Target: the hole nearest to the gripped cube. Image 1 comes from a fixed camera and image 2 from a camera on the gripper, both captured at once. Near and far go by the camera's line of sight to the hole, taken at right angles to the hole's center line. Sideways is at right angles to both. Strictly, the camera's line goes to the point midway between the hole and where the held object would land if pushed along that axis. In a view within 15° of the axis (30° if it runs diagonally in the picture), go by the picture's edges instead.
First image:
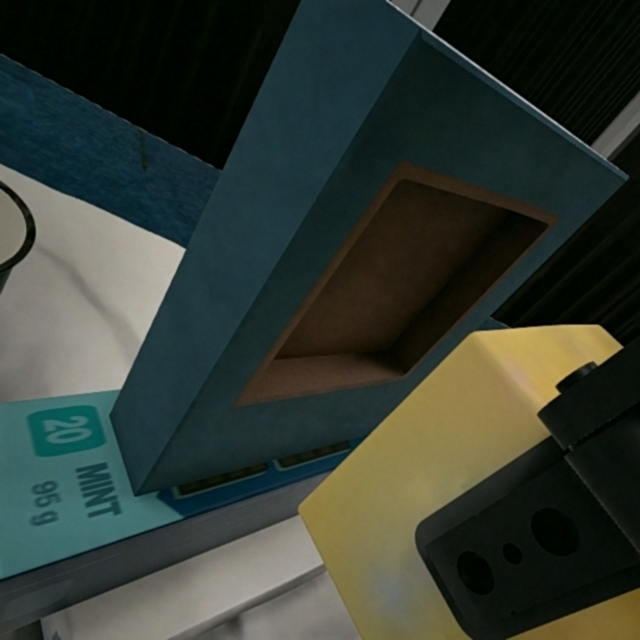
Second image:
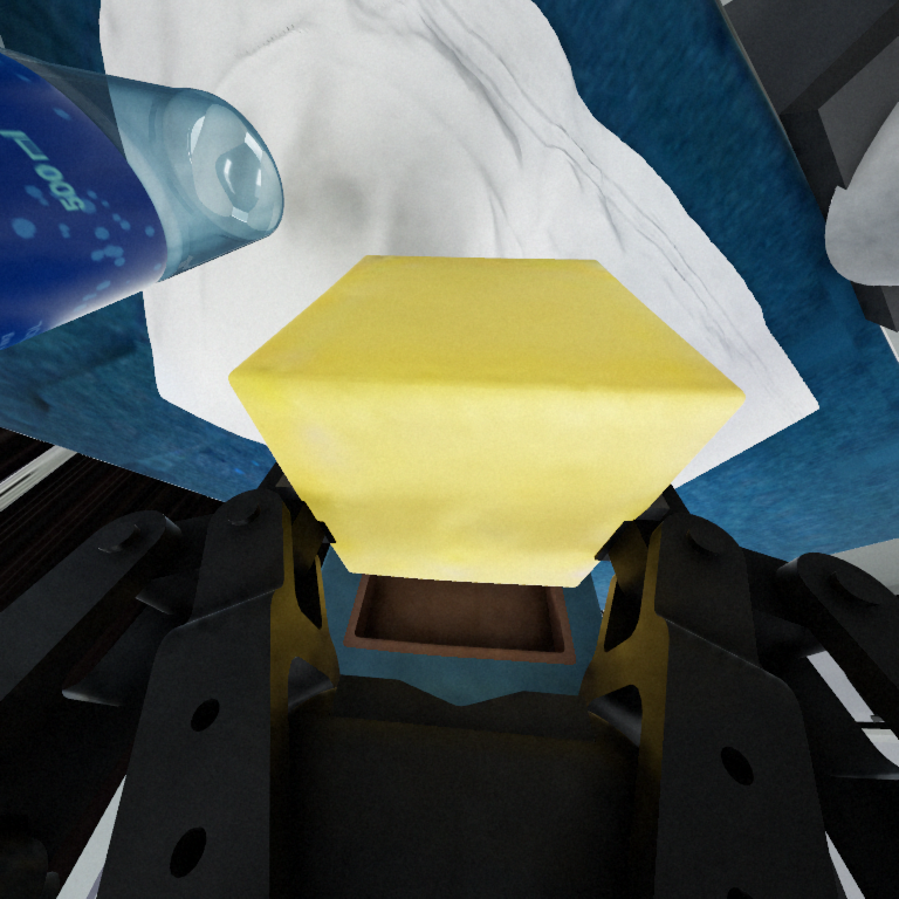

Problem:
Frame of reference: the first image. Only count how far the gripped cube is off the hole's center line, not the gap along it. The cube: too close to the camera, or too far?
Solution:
Too far
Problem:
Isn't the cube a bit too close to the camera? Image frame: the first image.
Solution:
No
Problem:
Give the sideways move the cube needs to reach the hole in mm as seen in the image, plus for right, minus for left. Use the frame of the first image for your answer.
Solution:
+6.5 mm
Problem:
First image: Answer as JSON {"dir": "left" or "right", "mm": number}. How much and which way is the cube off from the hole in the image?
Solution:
{"dir": "left", "mm": 6.5}
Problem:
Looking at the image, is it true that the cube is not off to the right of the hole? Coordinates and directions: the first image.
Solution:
Yes
